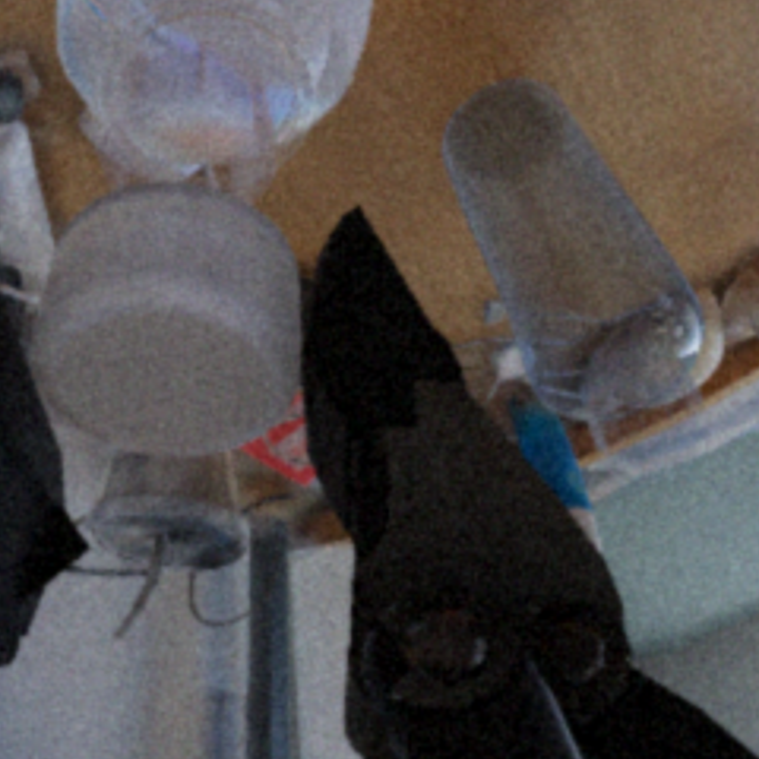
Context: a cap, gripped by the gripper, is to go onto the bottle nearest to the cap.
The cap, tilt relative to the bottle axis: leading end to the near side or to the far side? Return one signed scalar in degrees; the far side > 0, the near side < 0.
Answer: 4

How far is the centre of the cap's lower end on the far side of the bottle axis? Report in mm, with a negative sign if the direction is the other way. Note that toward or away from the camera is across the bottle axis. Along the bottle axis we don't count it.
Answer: 6.1

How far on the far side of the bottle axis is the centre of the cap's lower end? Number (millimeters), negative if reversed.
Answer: 6.1

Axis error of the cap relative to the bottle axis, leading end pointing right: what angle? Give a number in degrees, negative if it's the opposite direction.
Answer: 1

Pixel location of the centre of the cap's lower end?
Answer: (175, 279)

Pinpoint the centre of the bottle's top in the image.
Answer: (185, 164)

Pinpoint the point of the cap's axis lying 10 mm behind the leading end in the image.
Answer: (168, 337)

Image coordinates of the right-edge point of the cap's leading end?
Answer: (296, 290)

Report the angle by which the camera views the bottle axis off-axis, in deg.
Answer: 37°

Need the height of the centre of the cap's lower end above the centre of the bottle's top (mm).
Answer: 15.6 mm

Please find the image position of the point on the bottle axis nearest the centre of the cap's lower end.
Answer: (177, 243)

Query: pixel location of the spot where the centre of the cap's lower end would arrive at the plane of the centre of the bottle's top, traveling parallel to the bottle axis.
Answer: (182, 199)

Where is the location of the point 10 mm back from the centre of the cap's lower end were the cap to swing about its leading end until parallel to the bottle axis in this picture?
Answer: (169, 341)
